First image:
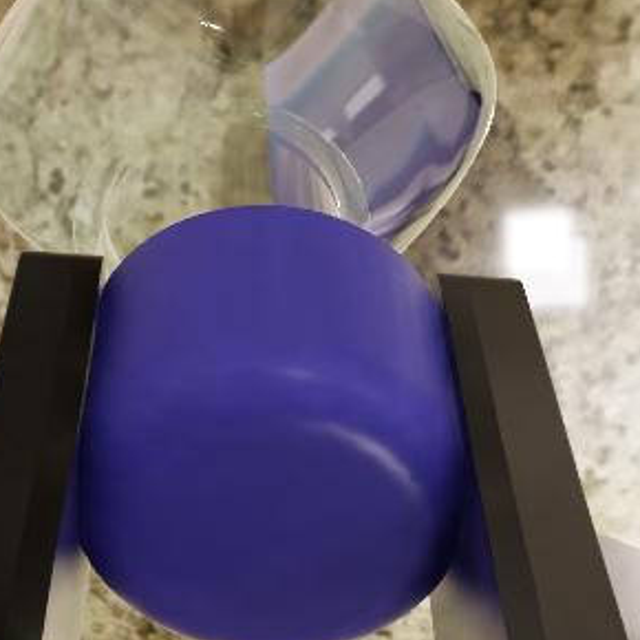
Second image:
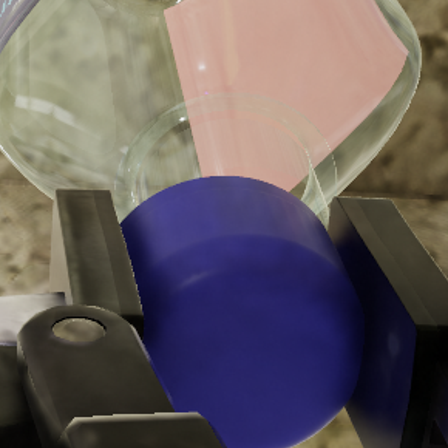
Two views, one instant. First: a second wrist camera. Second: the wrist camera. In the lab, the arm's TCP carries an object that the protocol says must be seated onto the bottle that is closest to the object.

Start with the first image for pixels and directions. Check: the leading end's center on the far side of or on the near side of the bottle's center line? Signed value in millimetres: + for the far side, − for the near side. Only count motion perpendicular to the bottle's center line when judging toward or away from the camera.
-0.6
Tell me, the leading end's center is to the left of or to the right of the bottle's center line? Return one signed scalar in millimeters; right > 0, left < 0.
4.1
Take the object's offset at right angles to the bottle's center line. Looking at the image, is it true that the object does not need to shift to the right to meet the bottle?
Yes
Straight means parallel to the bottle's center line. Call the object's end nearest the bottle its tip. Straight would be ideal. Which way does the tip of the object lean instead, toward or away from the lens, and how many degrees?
Toward the lens, 6°
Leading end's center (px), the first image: [265, 351]
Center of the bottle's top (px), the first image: [220, 310]
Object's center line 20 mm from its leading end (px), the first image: [266, 538]
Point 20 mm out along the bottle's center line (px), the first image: [217, 452]
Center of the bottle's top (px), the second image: [239, 247]
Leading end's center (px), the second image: [215, 283]
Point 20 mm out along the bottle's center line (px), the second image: [262, 340]
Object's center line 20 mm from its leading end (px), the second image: [242, 367]
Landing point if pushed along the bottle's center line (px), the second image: [208, 251]
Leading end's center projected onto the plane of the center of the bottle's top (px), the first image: [263, 305]
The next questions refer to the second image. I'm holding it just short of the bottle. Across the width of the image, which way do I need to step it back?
To the right.
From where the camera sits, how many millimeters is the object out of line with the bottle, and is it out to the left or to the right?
4.1 mm, to the left
